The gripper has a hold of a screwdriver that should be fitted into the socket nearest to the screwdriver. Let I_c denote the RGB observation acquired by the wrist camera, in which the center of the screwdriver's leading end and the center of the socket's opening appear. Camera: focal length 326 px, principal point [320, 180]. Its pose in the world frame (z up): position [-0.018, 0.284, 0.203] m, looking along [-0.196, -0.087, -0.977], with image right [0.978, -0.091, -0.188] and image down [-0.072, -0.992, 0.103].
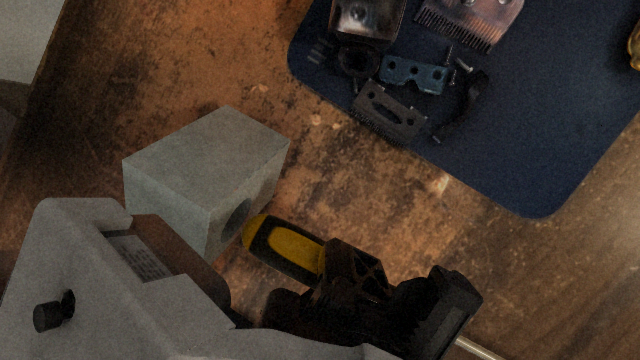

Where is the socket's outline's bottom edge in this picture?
[222, 243]

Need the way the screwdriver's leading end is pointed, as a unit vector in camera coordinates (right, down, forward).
[-0.88, -0.47, 0.03]

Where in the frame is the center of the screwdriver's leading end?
[244, 224]

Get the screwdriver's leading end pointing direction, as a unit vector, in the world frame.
[-0.84, 0.54, 0.08]

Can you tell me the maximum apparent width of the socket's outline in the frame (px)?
53

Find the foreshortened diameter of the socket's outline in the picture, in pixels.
14

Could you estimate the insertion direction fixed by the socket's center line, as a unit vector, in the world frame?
[-0.84, 0.55, 0.00]

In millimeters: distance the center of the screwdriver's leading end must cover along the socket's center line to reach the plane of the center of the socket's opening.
2 mm

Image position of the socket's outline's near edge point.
[230, 216]

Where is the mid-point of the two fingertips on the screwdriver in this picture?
[331, 265]

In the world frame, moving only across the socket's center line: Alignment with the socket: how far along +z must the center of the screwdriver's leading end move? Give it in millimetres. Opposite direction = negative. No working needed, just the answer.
9

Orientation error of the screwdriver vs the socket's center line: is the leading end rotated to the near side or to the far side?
Near side

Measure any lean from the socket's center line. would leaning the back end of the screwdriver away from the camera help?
no

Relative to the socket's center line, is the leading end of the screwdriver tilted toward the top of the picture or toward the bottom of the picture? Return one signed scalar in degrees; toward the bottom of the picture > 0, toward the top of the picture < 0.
2.3

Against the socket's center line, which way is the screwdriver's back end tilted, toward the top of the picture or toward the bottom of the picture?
Up

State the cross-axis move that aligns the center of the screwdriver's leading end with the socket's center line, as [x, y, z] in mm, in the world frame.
[2.2, 3.3, 9.0]

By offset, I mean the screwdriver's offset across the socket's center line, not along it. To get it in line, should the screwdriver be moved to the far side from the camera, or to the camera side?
To the camera side, 10 mm.

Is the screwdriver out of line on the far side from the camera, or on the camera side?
On the far side from the camera, 10 mm.

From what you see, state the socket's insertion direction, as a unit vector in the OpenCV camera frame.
[-0.87, -0.48, 0.12]

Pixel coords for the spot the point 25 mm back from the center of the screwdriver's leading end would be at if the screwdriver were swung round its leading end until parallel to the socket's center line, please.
[284, 248]

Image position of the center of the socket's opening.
[236, 220]

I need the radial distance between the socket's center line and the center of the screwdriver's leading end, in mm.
10
